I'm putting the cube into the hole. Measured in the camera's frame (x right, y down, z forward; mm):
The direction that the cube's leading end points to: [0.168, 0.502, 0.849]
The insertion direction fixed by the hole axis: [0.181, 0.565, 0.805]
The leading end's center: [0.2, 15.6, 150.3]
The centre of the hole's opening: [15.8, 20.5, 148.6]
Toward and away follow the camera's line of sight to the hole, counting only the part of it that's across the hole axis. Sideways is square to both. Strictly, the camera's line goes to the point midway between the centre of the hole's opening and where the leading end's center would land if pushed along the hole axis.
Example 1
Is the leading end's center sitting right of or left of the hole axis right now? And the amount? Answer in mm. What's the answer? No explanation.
Left, 13.6 mm
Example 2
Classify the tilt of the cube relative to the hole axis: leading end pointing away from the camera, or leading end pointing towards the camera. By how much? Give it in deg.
Away, 4°
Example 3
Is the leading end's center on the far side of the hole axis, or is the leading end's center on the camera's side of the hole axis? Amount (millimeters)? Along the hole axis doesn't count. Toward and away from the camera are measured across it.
Far side, 8.2 mm
